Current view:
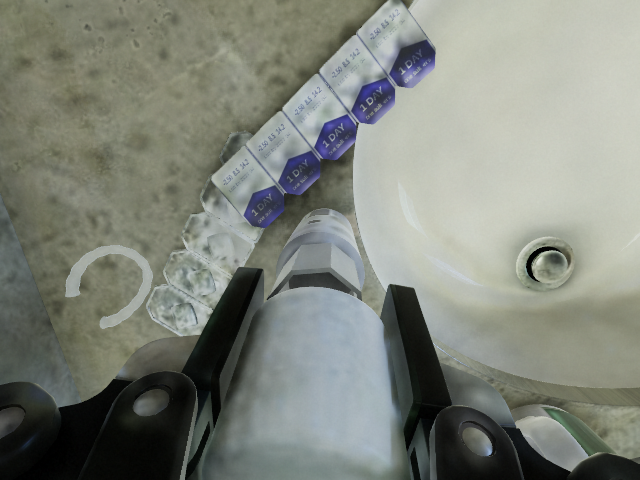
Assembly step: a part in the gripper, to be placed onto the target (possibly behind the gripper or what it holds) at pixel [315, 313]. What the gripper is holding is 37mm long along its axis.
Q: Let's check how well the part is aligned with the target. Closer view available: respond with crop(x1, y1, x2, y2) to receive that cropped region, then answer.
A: crop(180, 160, 500, 480)
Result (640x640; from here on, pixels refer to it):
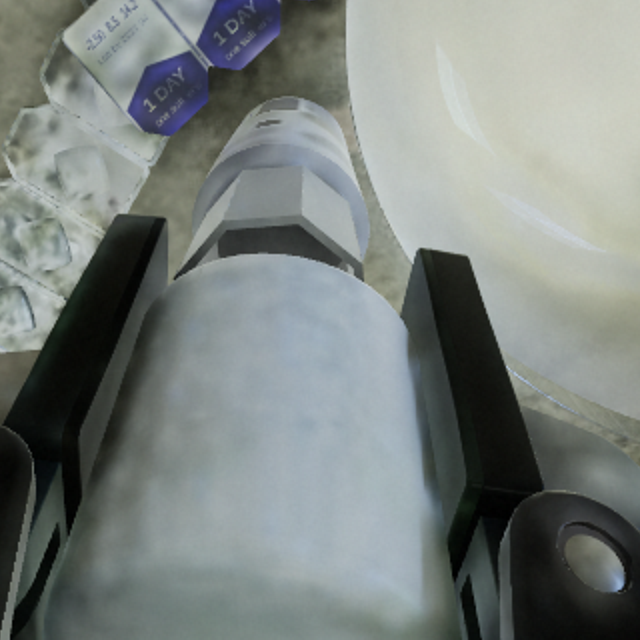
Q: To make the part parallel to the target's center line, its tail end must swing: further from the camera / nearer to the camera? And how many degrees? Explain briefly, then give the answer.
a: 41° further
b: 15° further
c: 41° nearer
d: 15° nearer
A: If it were straight, the part would be seen about 29° from end-on
It's seen about 44° from end-on
Its tail end leans 44 - 29 = 15° further from the camera, so its leading end points nearer to the camera
Answer: d
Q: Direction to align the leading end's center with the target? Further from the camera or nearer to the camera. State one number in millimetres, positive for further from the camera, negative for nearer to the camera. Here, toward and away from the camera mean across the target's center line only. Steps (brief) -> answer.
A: Leading end at [277, 356], target at [270, 307]
Gap along the axis ≈ 13.4 mm
Pushed straight on, it lands at [281, 311]
Its miss has a component of 2.0 px further from the camera
Scale that way ≈ 6.24 px/mm
Offset = 2.0 / 6.24 = 0.3 mm
Answer: -0.3
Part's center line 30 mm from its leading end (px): [249, 603]
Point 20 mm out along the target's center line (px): [261, 380]
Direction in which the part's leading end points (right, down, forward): [0.08, -0.45, 0.89]
